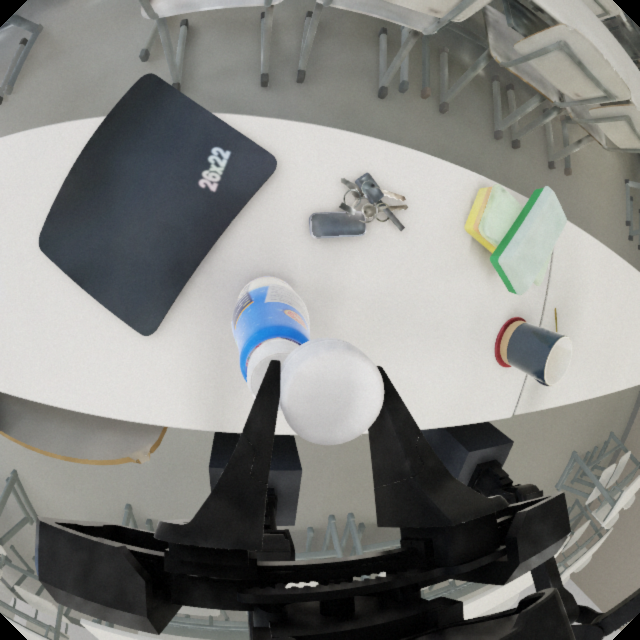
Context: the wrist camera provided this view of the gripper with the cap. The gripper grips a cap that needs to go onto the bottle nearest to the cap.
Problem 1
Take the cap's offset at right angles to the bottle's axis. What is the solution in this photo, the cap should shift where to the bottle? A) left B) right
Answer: A
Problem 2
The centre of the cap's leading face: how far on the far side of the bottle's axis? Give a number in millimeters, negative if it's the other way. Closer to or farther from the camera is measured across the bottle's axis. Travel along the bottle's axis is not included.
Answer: -2.5
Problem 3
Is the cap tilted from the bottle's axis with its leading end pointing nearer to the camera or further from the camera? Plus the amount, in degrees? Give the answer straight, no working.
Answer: Further, 6°
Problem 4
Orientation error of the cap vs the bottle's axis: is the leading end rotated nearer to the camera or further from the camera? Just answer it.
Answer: Further
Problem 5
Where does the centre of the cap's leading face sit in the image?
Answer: (324, 383)
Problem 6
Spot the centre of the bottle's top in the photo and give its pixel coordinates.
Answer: (281, 382)
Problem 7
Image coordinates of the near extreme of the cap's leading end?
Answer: (310, 339)
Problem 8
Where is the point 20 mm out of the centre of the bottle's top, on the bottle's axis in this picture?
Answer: (285, 401)
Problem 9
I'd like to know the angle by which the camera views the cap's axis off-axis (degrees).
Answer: 23°
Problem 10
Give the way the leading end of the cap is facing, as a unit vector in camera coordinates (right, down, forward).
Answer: [-0.20, -0.12, 0.97]
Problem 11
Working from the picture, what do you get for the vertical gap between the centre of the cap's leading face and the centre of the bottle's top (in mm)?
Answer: 20.0 mm
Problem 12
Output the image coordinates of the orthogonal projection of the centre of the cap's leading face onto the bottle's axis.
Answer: (285, 401)
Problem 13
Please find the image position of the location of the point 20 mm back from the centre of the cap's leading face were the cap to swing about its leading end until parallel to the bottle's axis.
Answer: (336, 405)
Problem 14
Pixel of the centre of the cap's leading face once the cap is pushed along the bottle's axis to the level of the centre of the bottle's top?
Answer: (315, 366)
